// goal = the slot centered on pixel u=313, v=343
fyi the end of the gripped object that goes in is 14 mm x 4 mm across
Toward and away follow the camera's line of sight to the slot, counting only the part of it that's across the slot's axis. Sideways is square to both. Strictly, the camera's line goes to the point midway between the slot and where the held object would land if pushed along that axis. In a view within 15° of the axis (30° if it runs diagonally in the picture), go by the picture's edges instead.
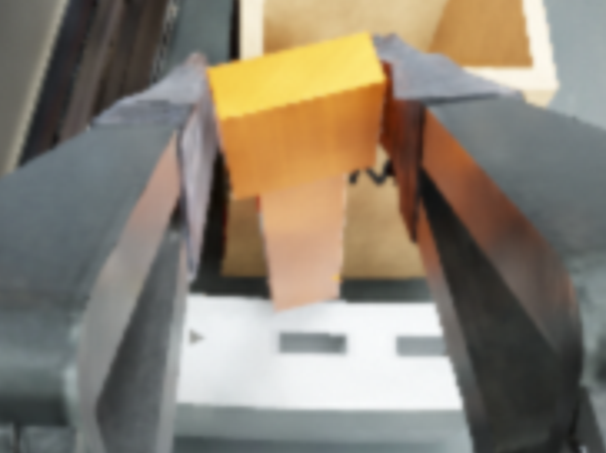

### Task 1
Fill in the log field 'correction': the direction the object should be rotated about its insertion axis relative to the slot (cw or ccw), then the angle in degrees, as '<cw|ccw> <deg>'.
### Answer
cw 16
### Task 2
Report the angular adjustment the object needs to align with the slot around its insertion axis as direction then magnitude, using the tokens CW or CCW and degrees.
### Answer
CW 16
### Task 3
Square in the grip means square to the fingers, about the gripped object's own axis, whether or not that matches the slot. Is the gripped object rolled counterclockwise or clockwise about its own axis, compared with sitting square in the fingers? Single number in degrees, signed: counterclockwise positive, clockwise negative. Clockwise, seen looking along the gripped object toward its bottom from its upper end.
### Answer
+12
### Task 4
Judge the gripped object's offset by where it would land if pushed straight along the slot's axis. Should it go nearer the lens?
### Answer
Yes
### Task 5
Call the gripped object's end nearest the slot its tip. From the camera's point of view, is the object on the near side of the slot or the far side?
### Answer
The far side.
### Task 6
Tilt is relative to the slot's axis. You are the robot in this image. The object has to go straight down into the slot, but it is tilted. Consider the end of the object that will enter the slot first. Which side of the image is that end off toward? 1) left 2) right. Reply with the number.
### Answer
2
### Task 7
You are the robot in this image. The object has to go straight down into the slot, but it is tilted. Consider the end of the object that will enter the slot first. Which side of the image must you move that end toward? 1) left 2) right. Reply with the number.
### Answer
1
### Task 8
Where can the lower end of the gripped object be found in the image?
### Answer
(305,296)
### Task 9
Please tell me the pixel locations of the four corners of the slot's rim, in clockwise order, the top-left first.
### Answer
(278,331), (347,334), (348,355), (278,353)
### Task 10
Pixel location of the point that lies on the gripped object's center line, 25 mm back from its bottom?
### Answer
(303,257)
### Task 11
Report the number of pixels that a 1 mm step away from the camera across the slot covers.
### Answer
4.5
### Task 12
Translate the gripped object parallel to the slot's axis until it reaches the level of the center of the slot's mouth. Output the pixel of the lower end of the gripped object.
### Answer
(303,301)
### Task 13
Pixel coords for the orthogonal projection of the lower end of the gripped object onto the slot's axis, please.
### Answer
(315,339)
